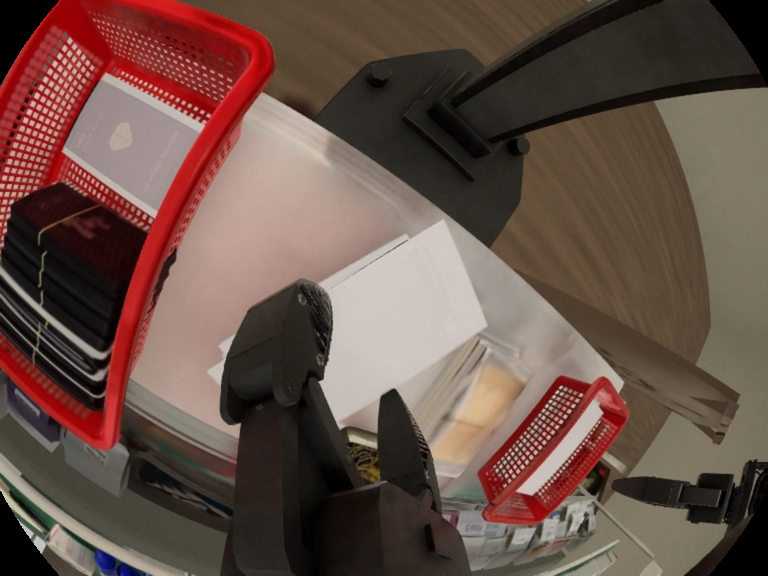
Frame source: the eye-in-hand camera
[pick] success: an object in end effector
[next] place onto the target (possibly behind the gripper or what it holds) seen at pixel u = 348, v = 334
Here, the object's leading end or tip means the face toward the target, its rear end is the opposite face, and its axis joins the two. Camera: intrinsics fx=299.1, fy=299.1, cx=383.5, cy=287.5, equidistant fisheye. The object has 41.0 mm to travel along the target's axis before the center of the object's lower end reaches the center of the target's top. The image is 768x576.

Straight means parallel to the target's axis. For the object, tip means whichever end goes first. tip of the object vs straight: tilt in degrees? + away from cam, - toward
-7°
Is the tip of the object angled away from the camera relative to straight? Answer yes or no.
no
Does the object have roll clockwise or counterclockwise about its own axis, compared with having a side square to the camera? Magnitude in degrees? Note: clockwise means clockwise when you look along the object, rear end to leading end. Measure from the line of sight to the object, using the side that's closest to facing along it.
counterclockwise, 13 deg
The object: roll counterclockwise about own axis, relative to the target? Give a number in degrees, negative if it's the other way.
0
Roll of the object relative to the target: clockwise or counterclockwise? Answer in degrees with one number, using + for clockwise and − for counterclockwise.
0
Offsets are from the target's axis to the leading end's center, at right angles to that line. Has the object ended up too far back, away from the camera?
No
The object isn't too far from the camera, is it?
No, it isn't.
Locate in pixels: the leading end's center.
(355, 350)
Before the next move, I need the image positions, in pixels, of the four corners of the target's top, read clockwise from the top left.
(237, 351), (411, 236), (453, 314), (295, 416)
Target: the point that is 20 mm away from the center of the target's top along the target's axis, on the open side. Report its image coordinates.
(352, 344)
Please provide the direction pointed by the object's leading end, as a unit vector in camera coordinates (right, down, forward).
[-0.28, -0.33, 0.90]
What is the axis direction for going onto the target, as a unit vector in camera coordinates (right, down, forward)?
[-0.25, -0.22, 0.94]
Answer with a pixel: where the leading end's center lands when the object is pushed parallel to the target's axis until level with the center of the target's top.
(346, 328)
